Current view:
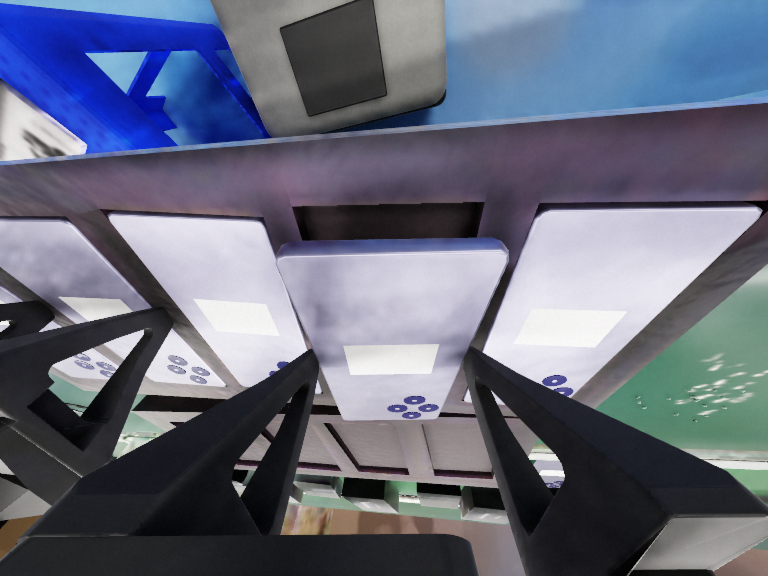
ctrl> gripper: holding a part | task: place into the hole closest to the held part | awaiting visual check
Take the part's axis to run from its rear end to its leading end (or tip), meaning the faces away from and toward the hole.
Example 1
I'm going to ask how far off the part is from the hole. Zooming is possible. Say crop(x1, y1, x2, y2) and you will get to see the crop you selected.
crop(170, 40, 560, 430)
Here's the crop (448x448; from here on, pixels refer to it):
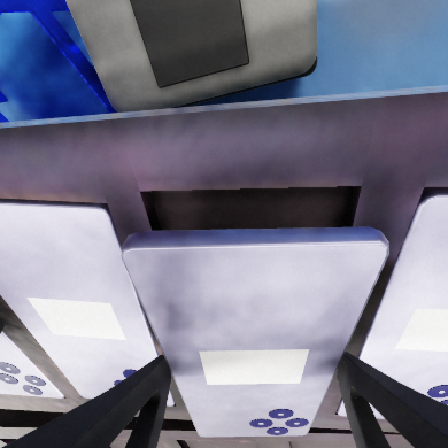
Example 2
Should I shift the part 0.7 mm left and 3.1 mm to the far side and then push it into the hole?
Not yet. That move goes the wrong way. Tilt the part's rear end 6 degrees left and 4 degrees to the near side, pivoting on its leading end. Roll it 2 degrees counterclockwise, as seen from its rear end. Shift the part 0.7 mm left and 3.1 mm to the near side. Then guide it straight in.
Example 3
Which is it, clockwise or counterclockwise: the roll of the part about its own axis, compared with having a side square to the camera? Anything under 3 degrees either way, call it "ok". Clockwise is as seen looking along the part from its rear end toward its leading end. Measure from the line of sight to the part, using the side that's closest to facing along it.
ok
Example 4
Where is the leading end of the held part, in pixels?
(253, 367)
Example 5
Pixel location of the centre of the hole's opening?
(253, 339)
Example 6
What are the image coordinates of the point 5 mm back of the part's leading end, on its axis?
(253, 376)
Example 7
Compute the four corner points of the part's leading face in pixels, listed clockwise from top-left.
(124, 228), (385, 224), (305, 423), (200, 424)
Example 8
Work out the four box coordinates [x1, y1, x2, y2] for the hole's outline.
[138, 184, 363, 412]
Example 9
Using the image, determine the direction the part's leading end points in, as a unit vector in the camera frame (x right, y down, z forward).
[-0.01, -0.69, 0.73]
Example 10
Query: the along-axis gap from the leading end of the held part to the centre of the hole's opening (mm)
15.0
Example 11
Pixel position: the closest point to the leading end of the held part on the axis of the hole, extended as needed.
(251, 363)
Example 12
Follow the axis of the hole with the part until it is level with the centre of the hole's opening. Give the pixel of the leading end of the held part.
(254, 342)
